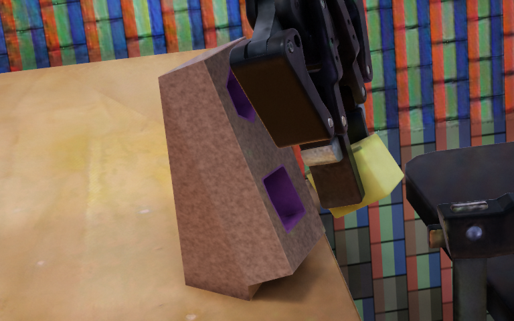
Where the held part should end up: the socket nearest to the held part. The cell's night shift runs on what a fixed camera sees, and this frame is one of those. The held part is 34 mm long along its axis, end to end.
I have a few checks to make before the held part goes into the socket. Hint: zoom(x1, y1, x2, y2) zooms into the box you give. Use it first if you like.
zoom(190, 50, 420, 280)
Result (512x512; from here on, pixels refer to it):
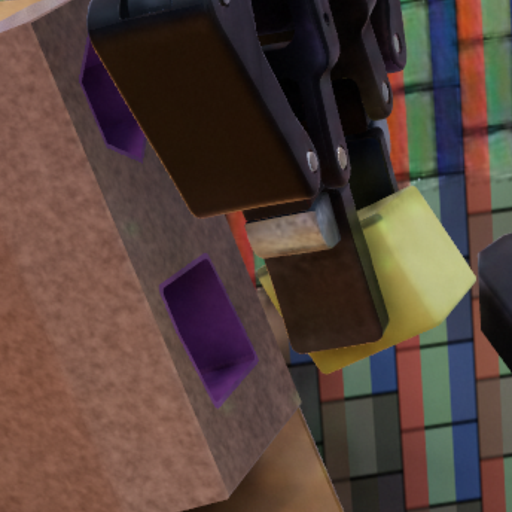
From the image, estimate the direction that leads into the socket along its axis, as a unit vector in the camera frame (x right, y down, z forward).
[-0.86, 0.28, 0.44]
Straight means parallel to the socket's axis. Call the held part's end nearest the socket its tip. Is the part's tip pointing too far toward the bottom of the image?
Yes
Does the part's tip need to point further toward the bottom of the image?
No
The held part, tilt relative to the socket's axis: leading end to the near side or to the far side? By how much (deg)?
3.4° to the far side
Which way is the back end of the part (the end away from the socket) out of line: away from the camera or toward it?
Toward it
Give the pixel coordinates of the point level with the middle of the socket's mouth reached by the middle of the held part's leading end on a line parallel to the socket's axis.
(212, 332)
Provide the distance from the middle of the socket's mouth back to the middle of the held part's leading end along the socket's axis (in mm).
25.3
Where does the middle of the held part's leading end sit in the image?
(306, 304)
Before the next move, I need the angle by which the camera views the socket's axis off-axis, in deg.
65.0
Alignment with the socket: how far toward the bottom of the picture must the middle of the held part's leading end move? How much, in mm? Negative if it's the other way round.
-1.8
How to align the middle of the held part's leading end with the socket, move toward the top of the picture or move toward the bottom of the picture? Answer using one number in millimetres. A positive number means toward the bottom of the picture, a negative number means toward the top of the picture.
-1.8
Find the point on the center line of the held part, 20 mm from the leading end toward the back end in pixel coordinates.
(377, 271)
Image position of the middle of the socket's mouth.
(210, 325)
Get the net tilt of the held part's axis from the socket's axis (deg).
8.1
